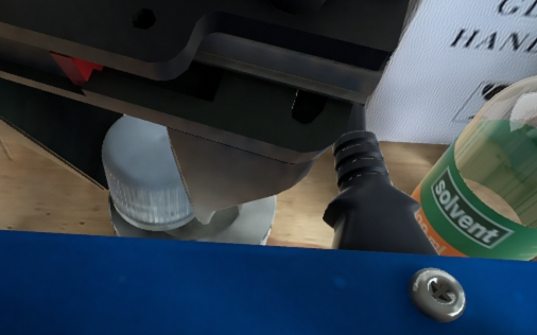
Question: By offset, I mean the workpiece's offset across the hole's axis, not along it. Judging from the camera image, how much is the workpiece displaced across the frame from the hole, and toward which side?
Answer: 10.9 mm toward the left

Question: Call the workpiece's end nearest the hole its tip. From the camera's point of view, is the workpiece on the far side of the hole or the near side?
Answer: The far side

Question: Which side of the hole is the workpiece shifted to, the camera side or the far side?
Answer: The far side, 2.1 mm.
